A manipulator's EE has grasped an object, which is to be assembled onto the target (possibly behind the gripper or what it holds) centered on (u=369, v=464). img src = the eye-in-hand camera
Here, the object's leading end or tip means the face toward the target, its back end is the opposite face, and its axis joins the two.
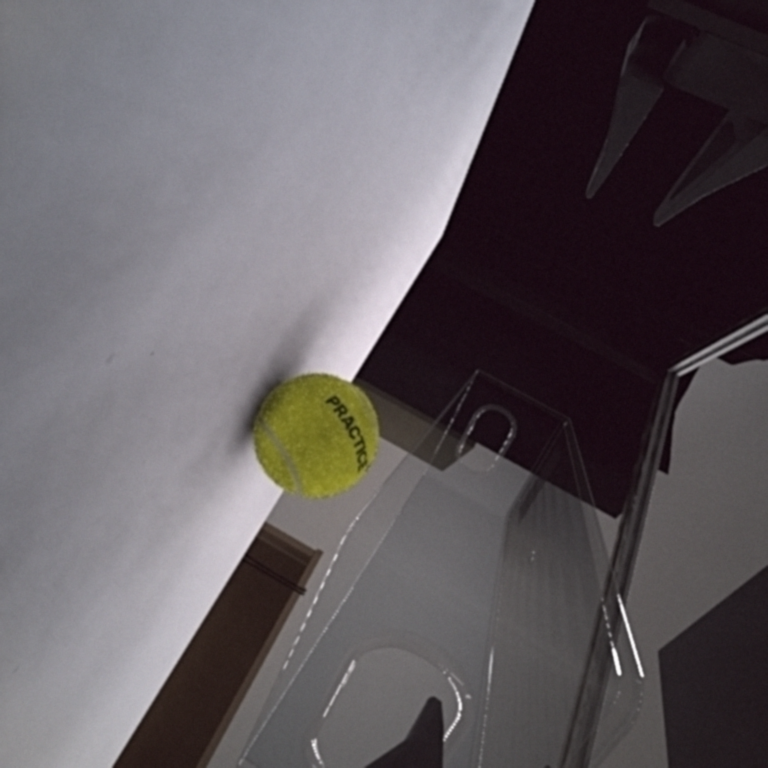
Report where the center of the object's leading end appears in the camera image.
(408, 483)
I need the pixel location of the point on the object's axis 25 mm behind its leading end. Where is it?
(451, 507)
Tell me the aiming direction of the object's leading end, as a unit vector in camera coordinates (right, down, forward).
[-0.87, -0.46, 0.21]
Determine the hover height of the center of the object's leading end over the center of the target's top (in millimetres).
22.7
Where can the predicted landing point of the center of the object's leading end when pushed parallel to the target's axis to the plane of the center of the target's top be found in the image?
(370, 462)
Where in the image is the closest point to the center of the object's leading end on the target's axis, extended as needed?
(406, 485)
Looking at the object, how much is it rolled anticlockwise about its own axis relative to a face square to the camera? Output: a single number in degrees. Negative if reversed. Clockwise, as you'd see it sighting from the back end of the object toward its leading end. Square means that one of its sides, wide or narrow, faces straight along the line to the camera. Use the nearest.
27.3
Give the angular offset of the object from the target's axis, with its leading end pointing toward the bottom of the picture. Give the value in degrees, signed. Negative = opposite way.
-0.5
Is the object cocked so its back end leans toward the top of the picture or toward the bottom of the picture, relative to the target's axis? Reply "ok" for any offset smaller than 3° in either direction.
ok
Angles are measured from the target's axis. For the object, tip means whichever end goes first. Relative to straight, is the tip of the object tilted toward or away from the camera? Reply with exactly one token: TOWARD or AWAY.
AWAY
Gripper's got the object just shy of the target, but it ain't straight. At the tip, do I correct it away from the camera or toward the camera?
Toward
